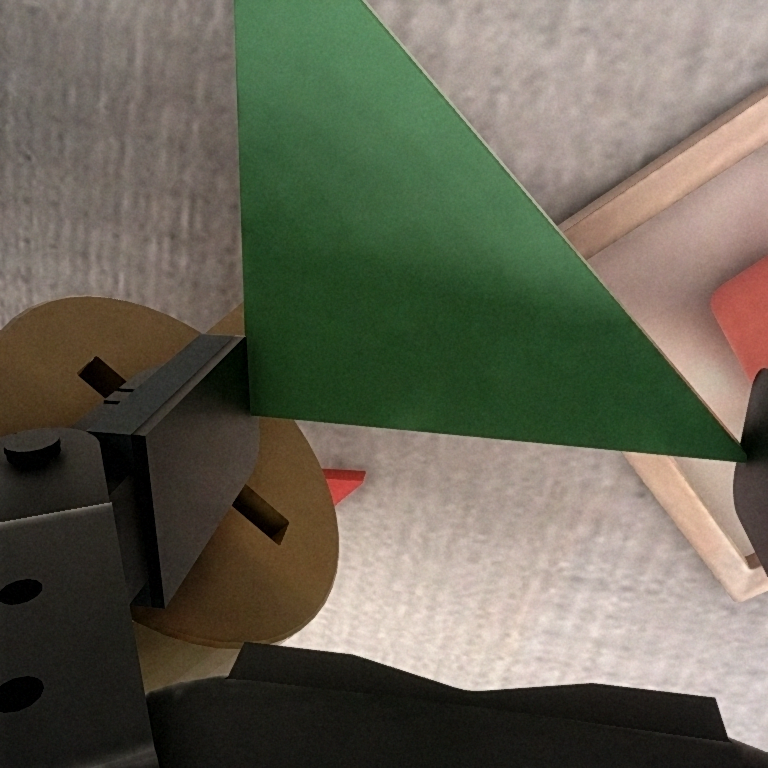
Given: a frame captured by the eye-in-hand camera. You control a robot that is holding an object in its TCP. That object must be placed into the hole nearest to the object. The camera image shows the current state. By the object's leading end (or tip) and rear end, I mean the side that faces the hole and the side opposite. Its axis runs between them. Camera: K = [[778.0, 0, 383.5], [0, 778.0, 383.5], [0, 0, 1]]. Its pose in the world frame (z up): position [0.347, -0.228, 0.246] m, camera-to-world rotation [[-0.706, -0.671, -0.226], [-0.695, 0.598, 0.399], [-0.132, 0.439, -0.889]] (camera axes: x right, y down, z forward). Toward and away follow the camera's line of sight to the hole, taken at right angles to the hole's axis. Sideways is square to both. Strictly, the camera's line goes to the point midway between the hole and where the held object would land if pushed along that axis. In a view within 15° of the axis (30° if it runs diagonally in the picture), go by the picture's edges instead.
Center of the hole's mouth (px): x=189, y=452
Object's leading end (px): x=253, y=407
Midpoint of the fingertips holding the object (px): x=489, y=412
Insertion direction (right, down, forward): [-0.70, 0.60, 0.40]
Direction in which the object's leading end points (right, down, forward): [-0.72, 0.60, 0.35]
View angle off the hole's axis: 53°
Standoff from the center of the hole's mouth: 1.7 cm
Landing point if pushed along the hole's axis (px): x=187, y=469

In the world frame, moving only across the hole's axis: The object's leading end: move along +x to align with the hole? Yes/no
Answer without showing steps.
Yes

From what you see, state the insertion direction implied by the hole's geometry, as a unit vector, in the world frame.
[0.00, 1.00, 0.00]

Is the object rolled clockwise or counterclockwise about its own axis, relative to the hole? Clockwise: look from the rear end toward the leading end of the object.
Clockwise

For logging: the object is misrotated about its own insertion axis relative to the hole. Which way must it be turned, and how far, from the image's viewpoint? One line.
counterclockwise 4 degrees

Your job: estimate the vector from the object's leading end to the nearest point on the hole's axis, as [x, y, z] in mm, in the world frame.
[1.3, 0.0, -3.8]

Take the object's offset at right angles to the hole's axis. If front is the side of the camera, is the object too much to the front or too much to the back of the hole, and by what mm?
Too much to the front, 4 mm.

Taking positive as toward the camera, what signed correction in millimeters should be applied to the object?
-4 mm

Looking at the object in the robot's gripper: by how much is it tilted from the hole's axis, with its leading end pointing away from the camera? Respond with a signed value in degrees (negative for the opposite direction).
-3

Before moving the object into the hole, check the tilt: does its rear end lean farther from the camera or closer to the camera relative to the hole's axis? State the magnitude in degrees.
3° farther

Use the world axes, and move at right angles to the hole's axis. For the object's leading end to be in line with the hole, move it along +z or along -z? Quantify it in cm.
0.4 cm -z
